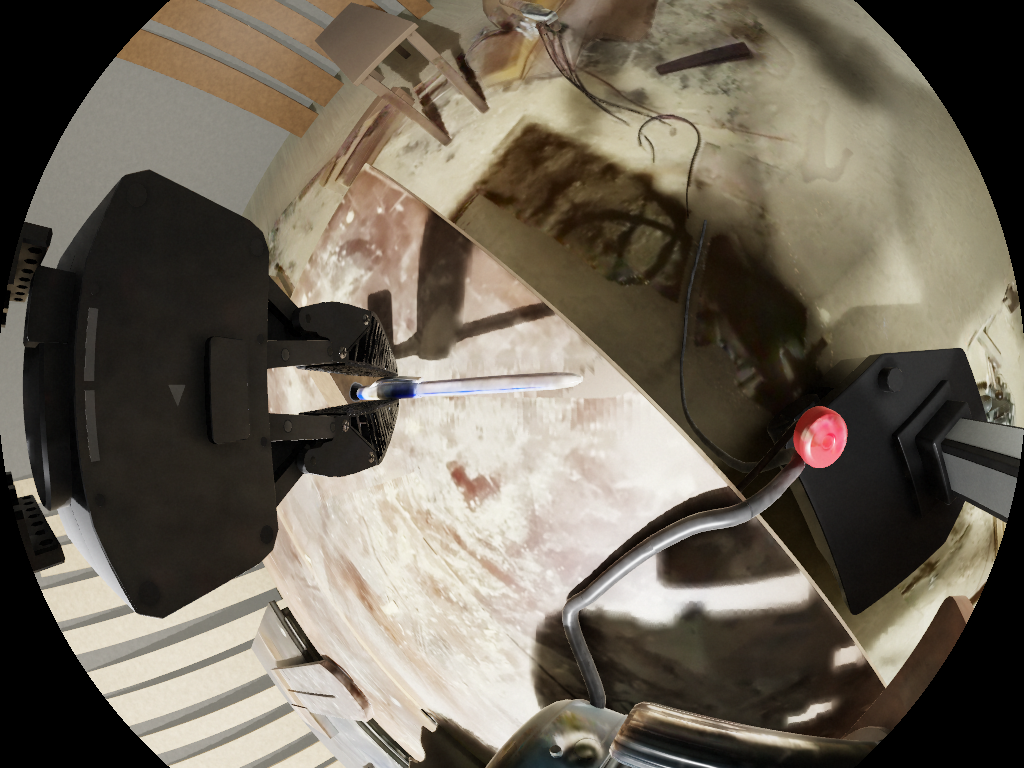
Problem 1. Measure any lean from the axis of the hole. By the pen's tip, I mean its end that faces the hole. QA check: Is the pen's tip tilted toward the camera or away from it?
The tip is tilted 7° away from the camera.

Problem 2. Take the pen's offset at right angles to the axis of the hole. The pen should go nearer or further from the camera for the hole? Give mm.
Nearer, 2.3 mm.

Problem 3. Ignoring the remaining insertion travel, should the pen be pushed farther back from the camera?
No.
